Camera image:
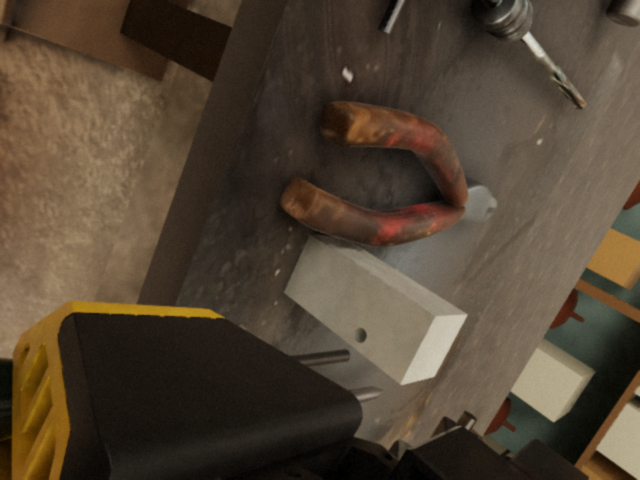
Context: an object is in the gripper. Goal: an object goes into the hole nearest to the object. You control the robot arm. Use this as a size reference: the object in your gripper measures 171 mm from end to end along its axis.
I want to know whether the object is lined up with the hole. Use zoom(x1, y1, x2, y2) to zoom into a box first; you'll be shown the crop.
zoom(290, 300, 390, 400)
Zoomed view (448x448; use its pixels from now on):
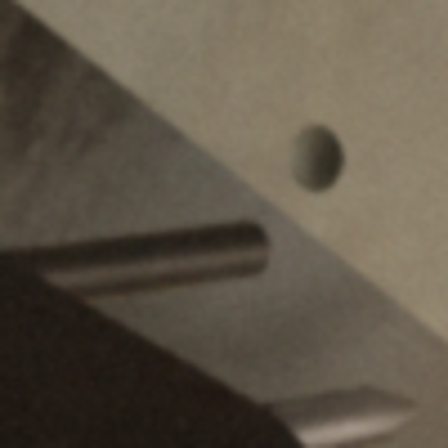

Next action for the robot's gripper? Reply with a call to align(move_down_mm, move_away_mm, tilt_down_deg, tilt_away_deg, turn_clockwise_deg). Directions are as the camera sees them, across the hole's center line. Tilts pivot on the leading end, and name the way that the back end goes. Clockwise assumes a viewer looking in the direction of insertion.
align(-7.2, 1.9, 1, 0, 0)
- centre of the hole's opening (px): (315, 158)
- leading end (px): (251, 248)
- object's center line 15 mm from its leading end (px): (145, 258)
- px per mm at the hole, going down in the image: 11.0
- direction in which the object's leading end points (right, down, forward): [0.62, 0.12, 0.78]
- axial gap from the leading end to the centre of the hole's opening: 14.5 mm
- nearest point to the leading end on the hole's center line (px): (224, 166)
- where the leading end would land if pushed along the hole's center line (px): (342, 235)
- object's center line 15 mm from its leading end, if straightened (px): (146, 263)
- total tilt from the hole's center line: 1°
